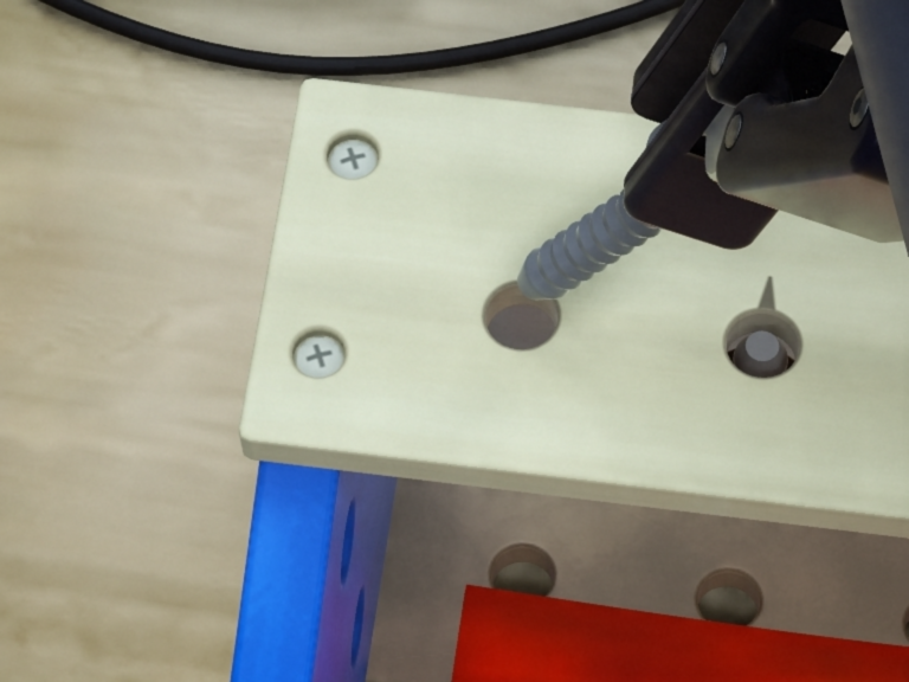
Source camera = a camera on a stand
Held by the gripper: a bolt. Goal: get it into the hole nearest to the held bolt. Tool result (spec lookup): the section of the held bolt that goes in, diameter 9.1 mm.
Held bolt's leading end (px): [530, 284]
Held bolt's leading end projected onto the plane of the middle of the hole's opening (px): [530, 302]
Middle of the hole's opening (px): [521, 315]
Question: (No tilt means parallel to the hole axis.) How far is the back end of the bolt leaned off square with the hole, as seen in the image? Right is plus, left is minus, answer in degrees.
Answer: 37.6°
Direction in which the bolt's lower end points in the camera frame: [-0.60, 0.39, 0.70]
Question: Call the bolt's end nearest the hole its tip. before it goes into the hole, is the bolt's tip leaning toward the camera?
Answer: yes
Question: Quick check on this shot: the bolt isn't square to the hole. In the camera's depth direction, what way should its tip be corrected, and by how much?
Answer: Away from the camera, 3.7°
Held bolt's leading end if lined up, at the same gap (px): [521, 297]
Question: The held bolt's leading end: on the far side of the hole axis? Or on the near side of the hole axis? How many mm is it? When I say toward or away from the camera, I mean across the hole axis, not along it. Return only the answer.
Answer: Far side, 2 mm
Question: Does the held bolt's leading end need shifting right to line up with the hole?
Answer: No
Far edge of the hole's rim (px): [521, 282]
